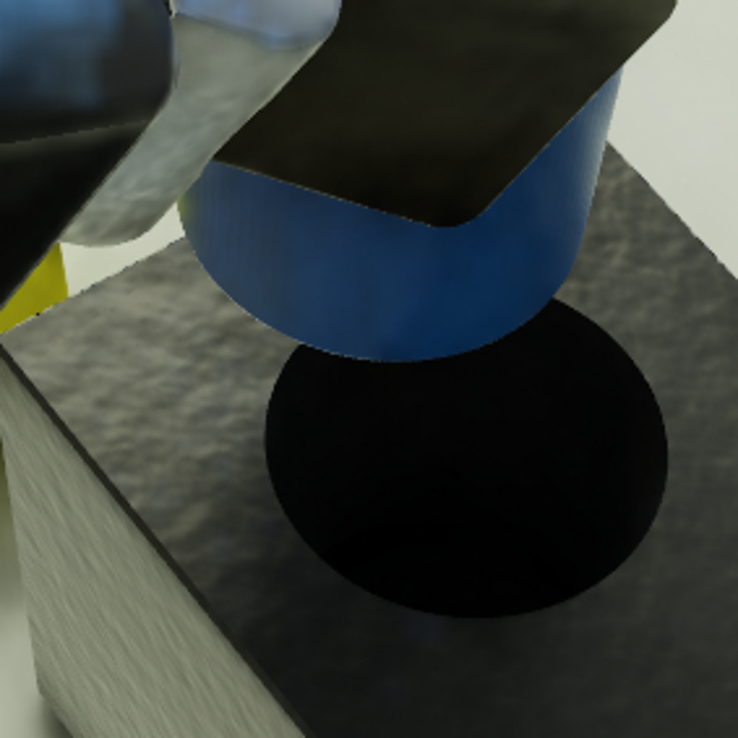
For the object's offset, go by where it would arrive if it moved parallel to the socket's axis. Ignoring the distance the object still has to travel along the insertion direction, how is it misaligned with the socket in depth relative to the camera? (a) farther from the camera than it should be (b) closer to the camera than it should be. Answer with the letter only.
a

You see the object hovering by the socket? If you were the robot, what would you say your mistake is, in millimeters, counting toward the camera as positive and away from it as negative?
-7.5 mm

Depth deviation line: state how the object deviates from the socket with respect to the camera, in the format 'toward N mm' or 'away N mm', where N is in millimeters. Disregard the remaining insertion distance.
away 7.5 mm

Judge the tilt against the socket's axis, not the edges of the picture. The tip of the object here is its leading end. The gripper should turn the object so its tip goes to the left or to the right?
So the tip goes to the right.

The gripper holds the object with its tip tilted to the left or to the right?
The tip is tilted to the left.

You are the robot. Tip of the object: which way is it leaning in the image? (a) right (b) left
b

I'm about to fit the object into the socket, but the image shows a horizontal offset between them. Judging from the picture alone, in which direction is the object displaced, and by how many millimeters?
Left, 8.3 mm.
